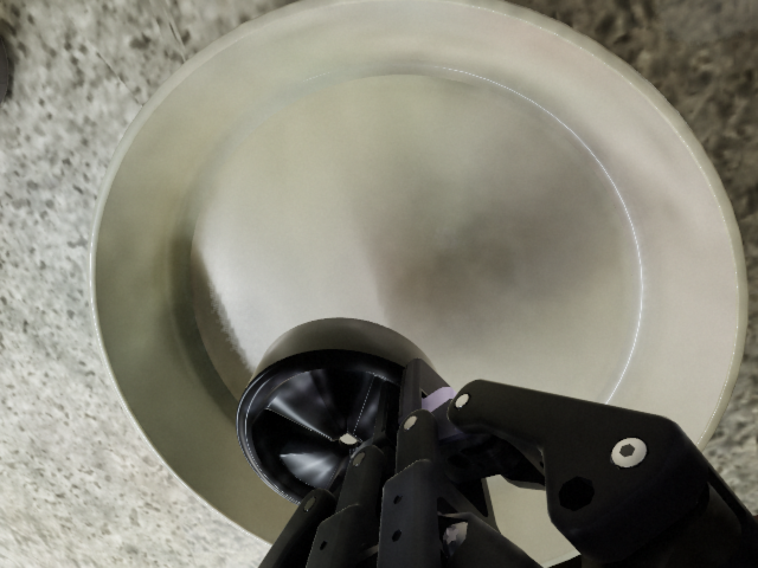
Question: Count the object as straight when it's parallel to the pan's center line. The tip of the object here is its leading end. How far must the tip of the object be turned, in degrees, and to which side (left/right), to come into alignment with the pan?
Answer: 5 degrees, right

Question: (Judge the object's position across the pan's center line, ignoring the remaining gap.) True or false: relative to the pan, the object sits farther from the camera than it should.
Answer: True

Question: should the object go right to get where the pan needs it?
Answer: yes
